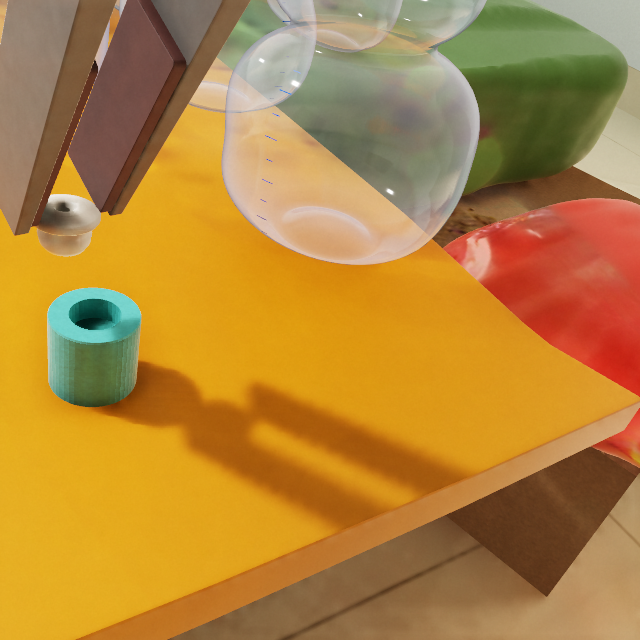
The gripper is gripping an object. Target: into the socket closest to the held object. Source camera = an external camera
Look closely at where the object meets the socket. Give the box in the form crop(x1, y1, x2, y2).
crop(0, 170, 190, 360)
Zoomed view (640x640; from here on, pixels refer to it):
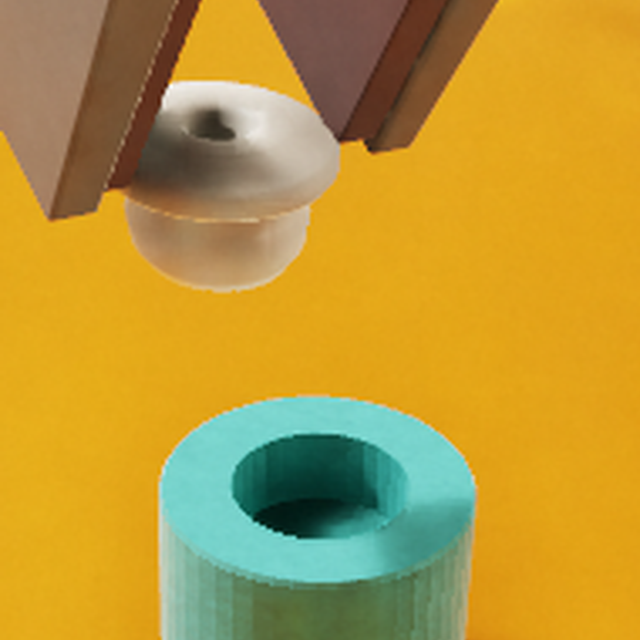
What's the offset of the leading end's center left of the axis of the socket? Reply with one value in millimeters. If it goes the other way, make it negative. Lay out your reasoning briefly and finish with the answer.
Leading end at [218, 255], socket at [321, 484]
Gap along the axis ≈ 21.5 mm
Pushed straight in, it lands at [218, 477]
Its miss has a component of 103.1 px left
Scale that way ≈ 12.9 px/mm
Offset = 103.1 / 12.9 = 8.0 mm
So: +8.0
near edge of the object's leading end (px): [216, 299]
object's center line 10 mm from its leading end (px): [218, 140]
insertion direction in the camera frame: [-0.22, 0.78, 0.59]
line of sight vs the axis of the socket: 52°
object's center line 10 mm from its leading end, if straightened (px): [218, 141]
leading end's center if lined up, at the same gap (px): [328, 265]
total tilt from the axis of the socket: 1°
